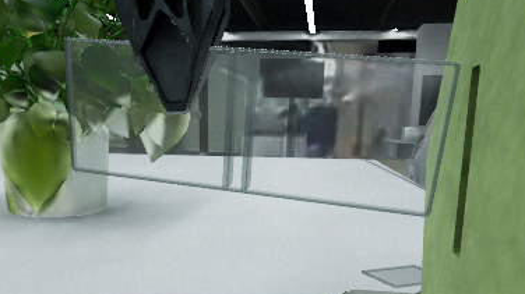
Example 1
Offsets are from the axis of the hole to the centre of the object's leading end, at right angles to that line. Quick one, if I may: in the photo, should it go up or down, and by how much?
Down, 5.0 mm
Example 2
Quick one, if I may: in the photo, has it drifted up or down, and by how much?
Up, 5.0 mm
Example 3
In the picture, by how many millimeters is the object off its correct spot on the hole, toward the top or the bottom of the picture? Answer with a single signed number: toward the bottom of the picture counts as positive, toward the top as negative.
-5.0 mm
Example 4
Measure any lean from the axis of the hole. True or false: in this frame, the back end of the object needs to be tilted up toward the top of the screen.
False
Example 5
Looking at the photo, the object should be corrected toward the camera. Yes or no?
Yes
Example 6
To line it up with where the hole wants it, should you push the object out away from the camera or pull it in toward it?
Pull in
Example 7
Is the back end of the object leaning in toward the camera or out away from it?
away
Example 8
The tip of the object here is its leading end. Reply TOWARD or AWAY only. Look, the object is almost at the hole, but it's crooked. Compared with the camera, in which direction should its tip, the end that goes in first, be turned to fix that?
AWAY
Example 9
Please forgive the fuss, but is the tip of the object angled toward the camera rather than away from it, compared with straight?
Yes
